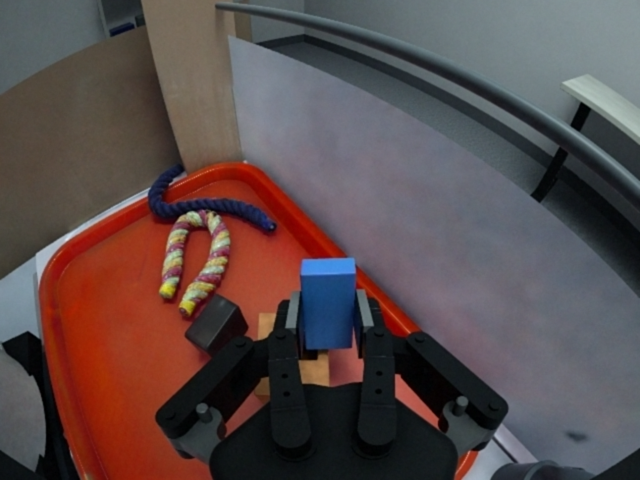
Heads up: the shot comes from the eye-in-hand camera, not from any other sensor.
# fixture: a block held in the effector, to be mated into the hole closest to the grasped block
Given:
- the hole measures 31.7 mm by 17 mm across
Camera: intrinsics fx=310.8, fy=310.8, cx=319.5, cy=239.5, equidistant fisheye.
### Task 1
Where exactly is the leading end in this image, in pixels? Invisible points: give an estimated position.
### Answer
(329, 341)
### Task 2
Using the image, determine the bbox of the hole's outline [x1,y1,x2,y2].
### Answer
[270, 336, 318, 360]
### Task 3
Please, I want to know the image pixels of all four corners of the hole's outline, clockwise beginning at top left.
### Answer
(271, 336), (317, 336), (318, 360), (270, 360)
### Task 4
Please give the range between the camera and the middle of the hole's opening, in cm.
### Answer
21.2 cm
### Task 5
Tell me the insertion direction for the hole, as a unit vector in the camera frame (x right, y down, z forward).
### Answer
[-0.02, 0.63, 0.78]
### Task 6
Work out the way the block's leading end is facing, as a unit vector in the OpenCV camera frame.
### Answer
[0.04, 0.87, 0.49]
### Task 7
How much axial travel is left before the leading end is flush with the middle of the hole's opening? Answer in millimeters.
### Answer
5.9 mm
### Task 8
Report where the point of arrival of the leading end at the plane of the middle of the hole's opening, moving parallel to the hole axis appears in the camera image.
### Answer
(328, 344)
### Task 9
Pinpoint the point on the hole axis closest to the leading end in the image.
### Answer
(293, 345)
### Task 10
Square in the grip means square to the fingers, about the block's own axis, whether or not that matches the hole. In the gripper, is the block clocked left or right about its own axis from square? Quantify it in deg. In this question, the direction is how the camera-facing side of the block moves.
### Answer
0 degrees
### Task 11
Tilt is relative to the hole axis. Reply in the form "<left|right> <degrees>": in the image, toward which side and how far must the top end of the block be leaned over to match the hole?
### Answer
right 3
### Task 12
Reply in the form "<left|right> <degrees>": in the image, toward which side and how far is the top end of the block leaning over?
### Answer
left 3
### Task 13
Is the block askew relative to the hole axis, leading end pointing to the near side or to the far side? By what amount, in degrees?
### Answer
22 degrees to the near side
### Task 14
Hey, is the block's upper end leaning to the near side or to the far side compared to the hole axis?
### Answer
Far side
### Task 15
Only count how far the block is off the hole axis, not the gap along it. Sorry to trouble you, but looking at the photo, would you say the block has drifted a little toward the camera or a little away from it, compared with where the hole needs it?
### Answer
away
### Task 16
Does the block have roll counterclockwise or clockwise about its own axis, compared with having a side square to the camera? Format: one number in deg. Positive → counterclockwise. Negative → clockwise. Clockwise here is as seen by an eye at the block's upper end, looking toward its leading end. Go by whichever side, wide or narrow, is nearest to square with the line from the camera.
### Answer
0
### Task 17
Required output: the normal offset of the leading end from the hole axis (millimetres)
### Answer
23.3
